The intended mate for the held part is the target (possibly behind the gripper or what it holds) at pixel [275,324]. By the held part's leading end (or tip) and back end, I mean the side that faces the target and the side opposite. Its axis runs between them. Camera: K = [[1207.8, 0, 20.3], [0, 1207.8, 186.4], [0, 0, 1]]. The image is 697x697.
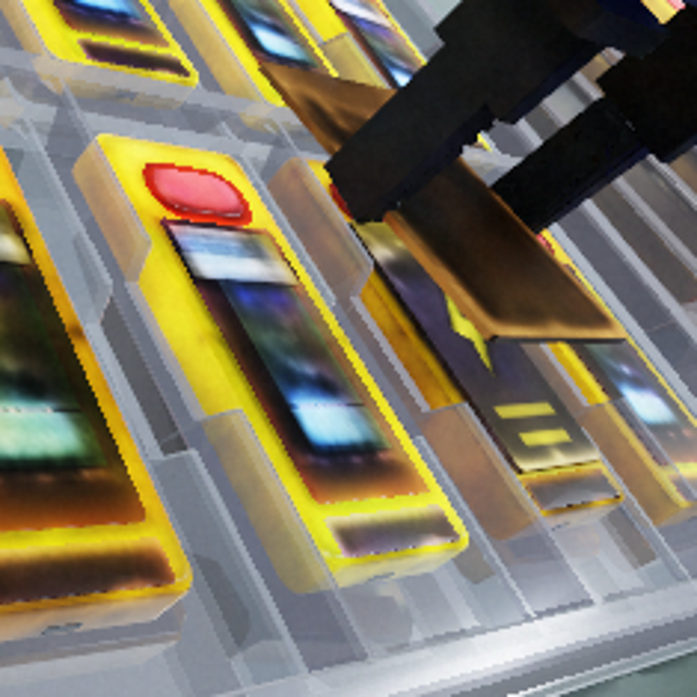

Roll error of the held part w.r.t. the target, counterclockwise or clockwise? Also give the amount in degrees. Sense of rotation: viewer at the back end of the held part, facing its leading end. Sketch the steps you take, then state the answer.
Across its leading end, its midline runs from (328, 82) to (560, 343)
Matched to the target, that would run from (327, 82) to (561, 343)
So it's rolled about 1° clockwise
So: 1° clockwise
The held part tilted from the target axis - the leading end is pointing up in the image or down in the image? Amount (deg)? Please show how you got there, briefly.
Leading end at (433, 200)
10 mm back along its center line: (461, 168)
If it were straight, that would be at (464, 171)
The difference has a component of 4.7 px up in the image
At about 4.55 px/mm, that's 4.7 / 4.55 = 1.0 mm
Its back end leans asin(1.0 / 10) = 6° that way, so its leading end points down in the image
So: 6° down
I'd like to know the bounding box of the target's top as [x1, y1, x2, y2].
[93, 128, 479, 567]
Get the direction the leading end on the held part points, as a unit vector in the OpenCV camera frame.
[-0.46, 0.73, 0.50]
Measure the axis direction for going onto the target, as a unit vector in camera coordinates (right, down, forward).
[-0.52, 0.66, 0.55]
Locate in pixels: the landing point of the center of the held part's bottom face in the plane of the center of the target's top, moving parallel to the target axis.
(284, 337)
